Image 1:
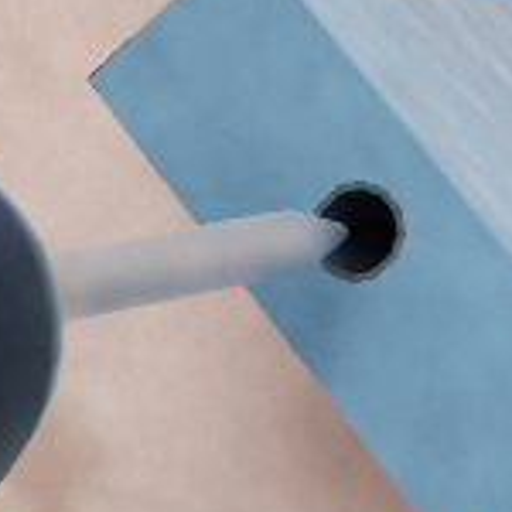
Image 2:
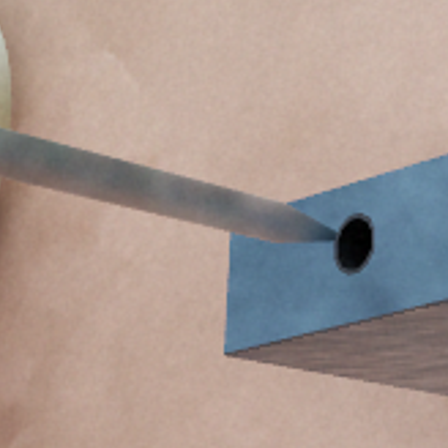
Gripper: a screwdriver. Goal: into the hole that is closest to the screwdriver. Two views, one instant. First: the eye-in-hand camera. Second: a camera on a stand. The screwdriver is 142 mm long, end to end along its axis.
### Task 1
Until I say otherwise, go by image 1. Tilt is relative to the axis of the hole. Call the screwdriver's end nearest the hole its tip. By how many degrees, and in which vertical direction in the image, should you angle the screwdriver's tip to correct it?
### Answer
7° down
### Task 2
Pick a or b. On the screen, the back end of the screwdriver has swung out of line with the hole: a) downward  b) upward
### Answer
a
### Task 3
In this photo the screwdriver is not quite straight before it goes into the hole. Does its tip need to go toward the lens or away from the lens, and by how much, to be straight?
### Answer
Toward the lens, 2°
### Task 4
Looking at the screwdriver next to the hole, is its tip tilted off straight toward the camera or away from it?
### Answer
Its tip is tilted off away from the camera.
